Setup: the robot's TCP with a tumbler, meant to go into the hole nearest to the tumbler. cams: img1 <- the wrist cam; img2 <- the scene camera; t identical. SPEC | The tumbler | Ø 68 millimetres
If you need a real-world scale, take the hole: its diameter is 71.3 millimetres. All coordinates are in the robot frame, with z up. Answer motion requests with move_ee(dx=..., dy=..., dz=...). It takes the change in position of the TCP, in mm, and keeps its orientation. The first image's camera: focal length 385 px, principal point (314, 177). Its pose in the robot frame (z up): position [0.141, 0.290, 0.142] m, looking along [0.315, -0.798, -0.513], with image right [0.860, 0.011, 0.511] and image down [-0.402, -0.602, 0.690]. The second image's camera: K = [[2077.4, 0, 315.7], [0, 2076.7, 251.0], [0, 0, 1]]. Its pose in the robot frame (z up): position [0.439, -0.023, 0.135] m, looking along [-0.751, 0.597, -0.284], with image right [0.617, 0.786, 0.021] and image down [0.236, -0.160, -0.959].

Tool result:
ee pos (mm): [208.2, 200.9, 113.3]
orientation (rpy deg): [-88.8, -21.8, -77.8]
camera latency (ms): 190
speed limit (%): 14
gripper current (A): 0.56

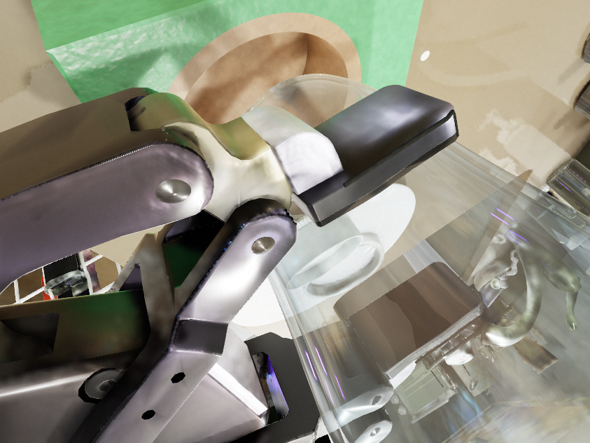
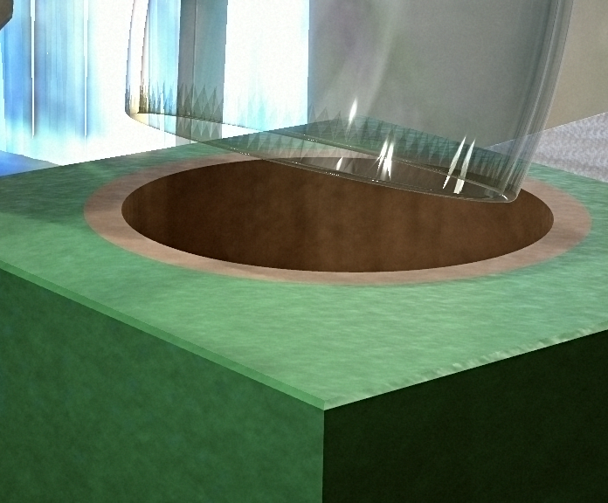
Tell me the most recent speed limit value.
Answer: 14%
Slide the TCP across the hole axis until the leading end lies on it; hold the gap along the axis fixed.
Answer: move_ee(dx=-10.0, dy=12.0, dz=0.0)
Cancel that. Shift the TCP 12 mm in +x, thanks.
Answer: move_ee(dx=12.0, dy=0.0, dz=0.0)
